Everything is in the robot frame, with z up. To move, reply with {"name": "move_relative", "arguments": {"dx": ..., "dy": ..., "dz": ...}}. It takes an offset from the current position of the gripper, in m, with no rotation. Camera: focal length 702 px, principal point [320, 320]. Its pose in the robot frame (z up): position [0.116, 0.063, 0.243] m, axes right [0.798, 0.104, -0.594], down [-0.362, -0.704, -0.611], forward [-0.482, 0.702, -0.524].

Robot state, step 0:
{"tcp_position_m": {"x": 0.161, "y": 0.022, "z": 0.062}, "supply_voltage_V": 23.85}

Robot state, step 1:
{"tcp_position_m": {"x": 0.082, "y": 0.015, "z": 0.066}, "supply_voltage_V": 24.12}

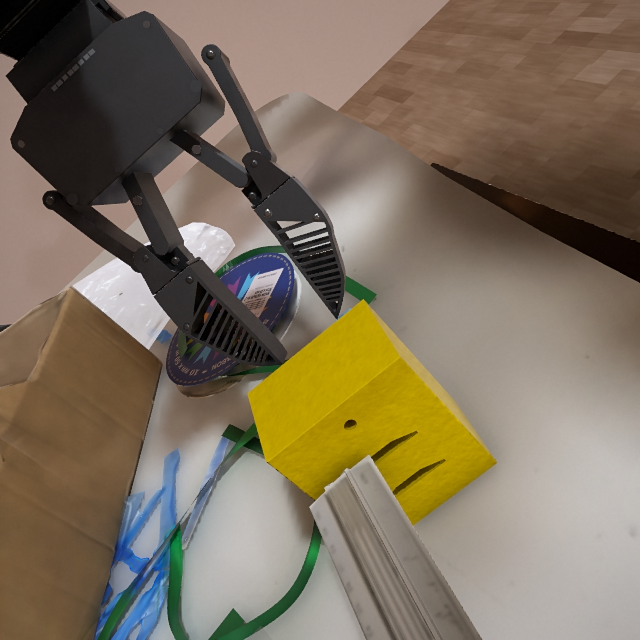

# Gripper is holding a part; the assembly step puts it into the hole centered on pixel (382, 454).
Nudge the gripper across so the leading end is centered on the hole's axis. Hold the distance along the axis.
{"name": "move_relative", "arguments": {"dx": 0.017, "dy": 0.008, "dz": -0.009}}
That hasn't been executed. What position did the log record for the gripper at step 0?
{"x": 0.161, "y": 0.022, "z": 0.062}
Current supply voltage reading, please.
24.12 V
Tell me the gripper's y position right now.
0.015 m
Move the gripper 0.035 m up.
{"name": "move_relative", "arguments": {"dx": 0.000, "dy": 0.000, "dz": 0.035}}
